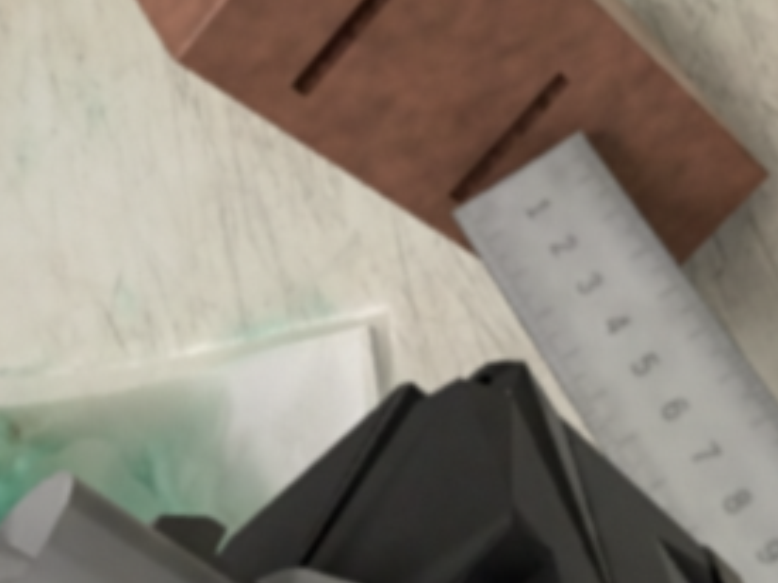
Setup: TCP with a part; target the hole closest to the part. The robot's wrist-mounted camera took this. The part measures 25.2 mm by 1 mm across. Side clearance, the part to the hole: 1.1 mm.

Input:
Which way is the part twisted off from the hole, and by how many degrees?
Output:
Clockwise, 18°

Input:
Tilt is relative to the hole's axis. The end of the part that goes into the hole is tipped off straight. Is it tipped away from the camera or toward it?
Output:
away

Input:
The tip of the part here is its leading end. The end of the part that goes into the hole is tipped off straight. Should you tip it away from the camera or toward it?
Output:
toward

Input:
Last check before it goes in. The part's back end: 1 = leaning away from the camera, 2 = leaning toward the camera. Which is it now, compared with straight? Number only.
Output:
2

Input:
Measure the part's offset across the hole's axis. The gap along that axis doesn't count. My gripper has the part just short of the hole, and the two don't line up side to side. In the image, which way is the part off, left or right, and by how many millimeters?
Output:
Left, 2.3 mm

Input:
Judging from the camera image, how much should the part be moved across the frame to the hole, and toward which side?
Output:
2.3 mm toward the right

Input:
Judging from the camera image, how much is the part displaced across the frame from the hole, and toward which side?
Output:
2.3 mm toward the left
